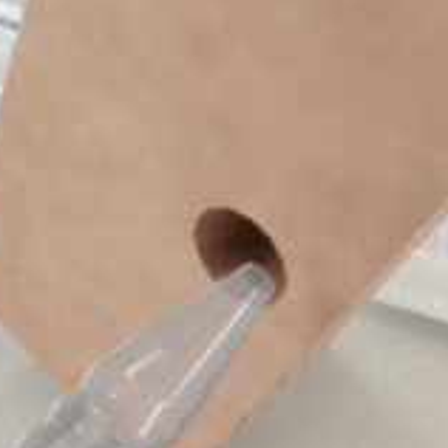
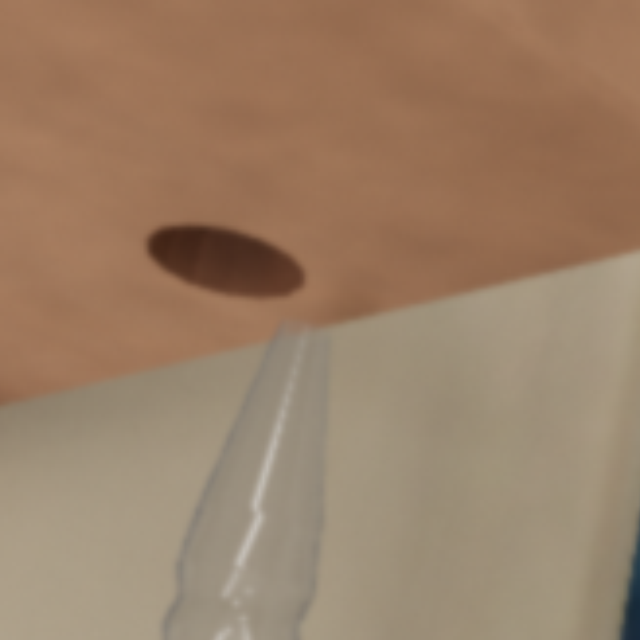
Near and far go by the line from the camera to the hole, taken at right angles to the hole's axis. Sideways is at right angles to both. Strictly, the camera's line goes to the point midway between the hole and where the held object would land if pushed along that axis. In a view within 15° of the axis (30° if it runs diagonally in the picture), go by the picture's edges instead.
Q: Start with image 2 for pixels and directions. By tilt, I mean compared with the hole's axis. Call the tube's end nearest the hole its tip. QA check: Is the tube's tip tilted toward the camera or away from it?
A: The tip is tilted 5.5° toward the camera.
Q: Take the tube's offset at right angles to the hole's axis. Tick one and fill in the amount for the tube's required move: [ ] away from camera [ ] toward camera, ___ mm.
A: Away from camera, 3.2 mm
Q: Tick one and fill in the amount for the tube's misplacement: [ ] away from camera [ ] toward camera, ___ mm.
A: Toward camera, 3.2 mm
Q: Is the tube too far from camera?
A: No
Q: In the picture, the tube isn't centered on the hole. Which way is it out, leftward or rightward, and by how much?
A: Rightward, 6.6 mm
